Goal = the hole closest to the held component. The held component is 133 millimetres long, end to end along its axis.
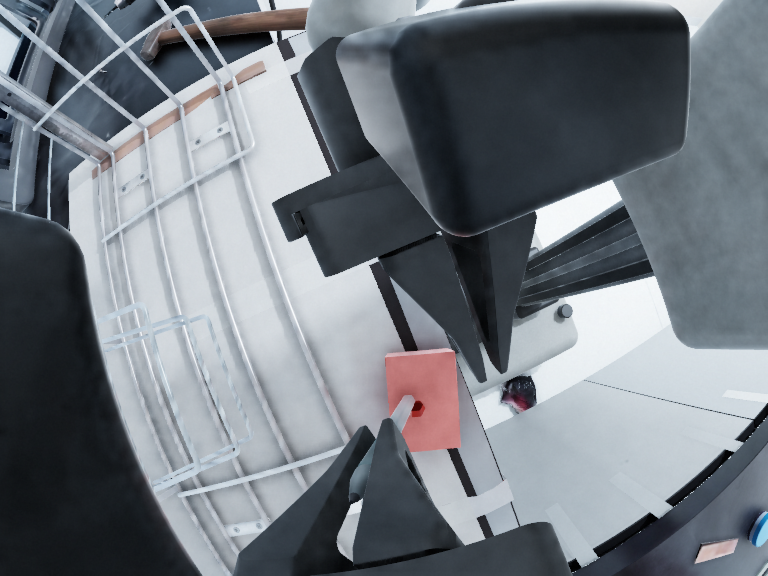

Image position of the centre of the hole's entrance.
[416, 408]
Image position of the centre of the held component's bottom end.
[408, 401]
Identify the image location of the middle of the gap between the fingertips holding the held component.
[381, 432]
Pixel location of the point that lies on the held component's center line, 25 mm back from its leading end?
[403, 410]
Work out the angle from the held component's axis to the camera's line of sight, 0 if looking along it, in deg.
13.8
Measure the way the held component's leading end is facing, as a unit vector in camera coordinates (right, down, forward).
[0.18, 0.10, 0.98]
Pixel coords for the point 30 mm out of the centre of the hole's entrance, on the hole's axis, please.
[418, 420]
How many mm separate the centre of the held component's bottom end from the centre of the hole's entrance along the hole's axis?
Hard to tell when looking along the axis: roughly 0 to 9 mm. A side view would help.
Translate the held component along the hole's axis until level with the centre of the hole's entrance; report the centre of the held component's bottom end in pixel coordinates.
[408, 399]
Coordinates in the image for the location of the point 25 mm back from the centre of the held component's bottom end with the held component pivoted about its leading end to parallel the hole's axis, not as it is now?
[409, 410]
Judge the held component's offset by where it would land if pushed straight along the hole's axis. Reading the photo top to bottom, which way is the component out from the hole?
Toward the top
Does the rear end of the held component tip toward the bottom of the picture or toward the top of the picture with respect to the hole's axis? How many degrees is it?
0.7° down
